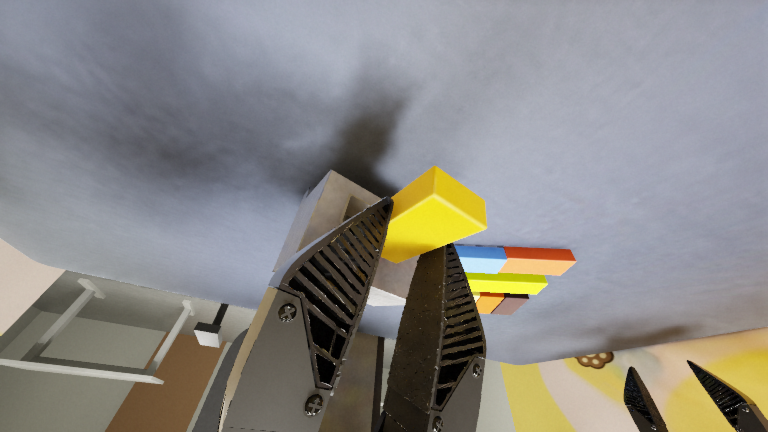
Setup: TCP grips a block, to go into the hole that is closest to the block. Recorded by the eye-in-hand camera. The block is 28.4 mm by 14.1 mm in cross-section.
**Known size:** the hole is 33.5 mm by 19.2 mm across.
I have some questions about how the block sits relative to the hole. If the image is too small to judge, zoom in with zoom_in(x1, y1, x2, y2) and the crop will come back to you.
zoom_in(260, 200, 490, 430)
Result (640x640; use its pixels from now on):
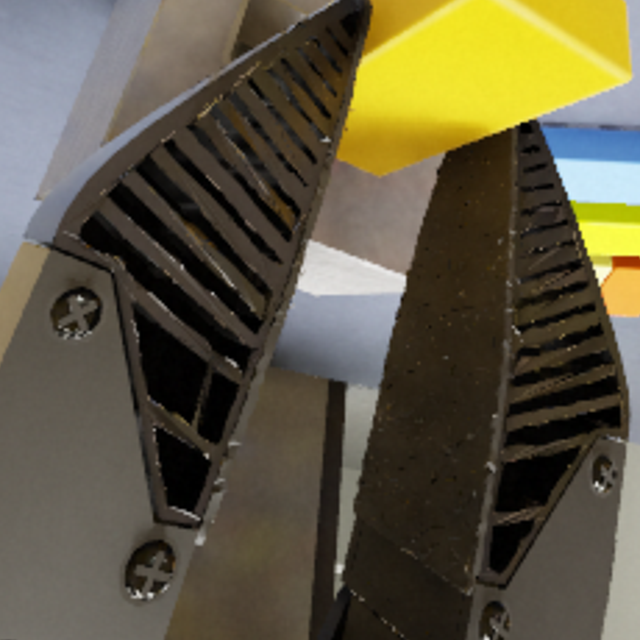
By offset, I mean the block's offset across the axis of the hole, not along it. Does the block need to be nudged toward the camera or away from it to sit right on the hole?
Away from it
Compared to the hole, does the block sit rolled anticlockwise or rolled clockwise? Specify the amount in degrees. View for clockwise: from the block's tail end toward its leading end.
0°
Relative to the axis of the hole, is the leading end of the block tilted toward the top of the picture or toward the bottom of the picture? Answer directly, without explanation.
Down
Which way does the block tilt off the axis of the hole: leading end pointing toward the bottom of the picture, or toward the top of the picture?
Down
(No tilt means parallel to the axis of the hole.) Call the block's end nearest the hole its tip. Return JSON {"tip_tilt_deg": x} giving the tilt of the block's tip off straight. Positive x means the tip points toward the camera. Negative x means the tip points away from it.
{"tip_tilt_deg": 2}
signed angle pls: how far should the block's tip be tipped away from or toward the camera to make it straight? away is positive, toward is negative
+2°
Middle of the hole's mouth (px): (306, 56)
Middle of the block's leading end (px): (327, 120)
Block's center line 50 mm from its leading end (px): (520, 15)
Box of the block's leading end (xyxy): [255, 59, 389, 179]
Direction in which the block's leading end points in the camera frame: [-0.56, 0.38, 0.74]
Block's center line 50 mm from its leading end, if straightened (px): (526, 39)
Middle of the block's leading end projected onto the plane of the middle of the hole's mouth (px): (293, 134)
